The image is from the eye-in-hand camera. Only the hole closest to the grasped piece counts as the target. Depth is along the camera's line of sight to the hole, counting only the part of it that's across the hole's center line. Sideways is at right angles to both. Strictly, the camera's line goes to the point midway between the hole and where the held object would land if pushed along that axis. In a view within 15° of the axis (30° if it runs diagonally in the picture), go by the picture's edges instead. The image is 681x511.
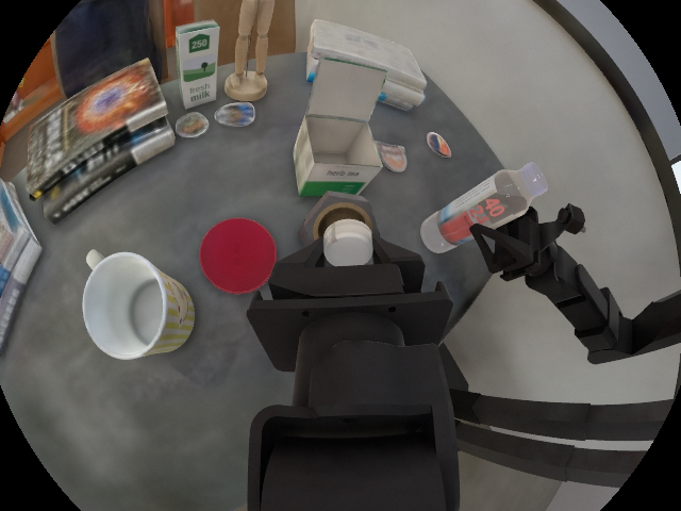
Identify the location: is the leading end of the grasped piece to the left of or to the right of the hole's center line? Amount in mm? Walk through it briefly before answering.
Leading end at (348, 237), hole at (343, 232)
Gap along the axis ≈ 10.8 mm
Pushed straight in, it lands at (346, 233)
Its miss has a component of 2.4 px right
Scale that way ≈ 1.11 px/mm
Offset = 2.4 / 1.11 = 2.2 mm
=> right, 2.2 mm
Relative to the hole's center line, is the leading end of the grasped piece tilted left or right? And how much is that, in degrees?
right, 13°
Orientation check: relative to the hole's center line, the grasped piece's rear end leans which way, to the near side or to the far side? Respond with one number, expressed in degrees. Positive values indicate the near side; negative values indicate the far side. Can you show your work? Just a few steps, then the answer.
Leading end at (348, 237)
20 mm back along its center line: (348, 253)
If it were straight, that would be at (351, 245)
The difference has a component of 8.1 px to the far side
At about 1.16 px/mm, that's 8.1 / 1.16 = 7.0 mm
Its rear end leans asin(7.0 / 20) = 20° that way, so its leading end points to the near side
=> -20
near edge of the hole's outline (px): (334, 208)
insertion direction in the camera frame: [-0.09, -0.37, 0.93]
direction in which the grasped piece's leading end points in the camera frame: [0.00, -0.71, 0.70]
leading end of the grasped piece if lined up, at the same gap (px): (344, 235)
